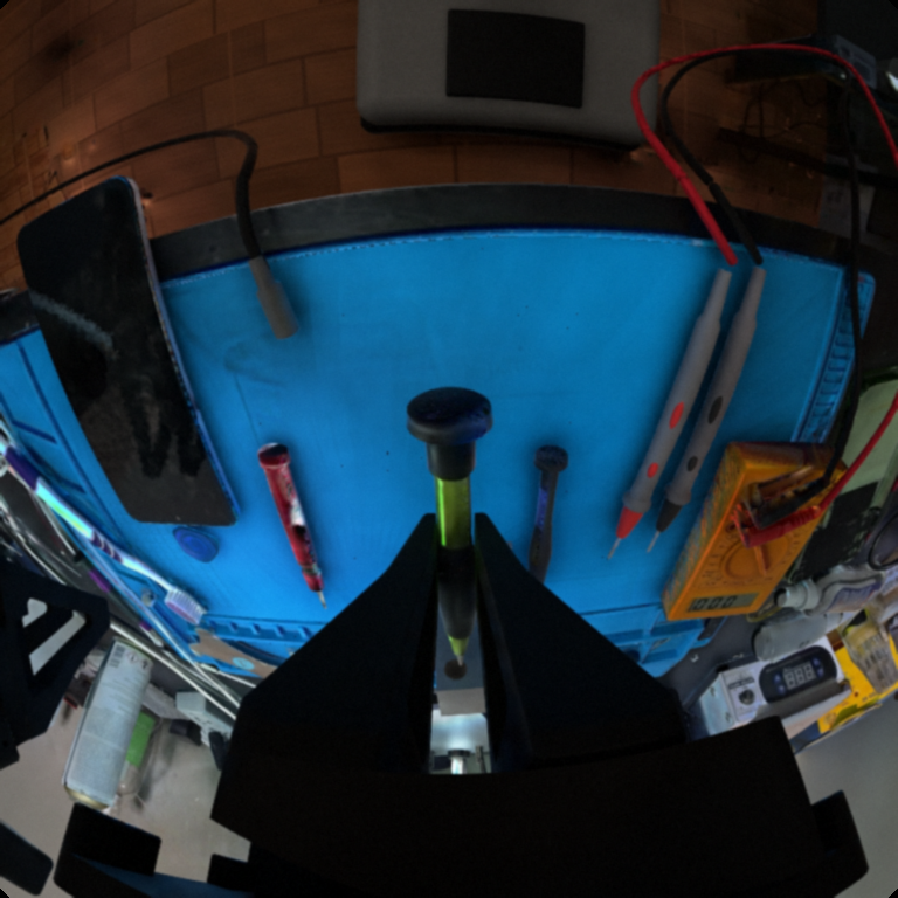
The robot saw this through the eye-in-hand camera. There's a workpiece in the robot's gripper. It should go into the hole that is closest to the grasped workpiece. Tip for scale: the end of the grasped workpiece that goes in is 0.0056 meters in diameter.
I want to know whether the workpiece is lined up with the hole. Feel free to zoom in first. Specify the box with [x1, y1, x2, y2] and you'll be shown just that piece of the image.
[390, 600, 510, 720]
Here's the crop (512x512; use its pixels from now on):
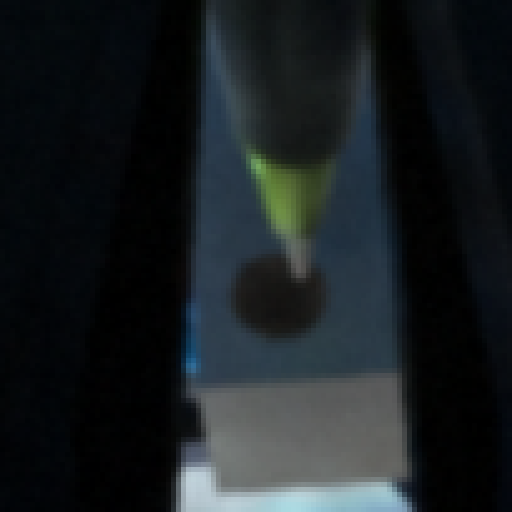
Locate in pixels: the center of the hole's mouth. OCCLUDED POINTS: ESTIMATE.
(279, 295)
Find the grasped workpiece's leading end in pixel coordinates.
(301, 274)
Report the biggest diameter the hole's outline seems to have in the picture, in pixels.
99
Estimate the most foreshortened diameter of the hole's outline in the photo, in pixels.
86
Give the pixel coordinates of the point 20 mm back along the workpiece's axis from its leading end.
(295, 166)
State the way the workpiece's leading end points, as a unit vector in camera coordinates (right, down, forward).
[0.04, 0.82, 0.57]
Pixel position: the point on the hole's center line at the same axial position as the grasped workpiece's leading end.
(278, 280)
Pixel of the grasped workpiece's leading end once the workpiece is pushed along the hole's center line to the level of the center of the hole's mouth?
(302, 289)
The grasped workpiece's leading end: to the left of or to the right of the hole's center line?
right
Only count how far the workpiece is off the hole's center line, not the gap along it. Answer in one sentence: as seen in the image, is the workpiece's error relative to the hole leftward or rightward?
Its error is rightward.
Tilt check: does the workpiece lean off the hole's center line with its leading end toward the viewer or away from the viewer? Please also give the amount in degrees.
1° toward
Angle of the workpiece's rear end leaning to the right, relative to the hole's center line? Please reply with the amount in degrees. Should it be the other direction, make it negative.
0
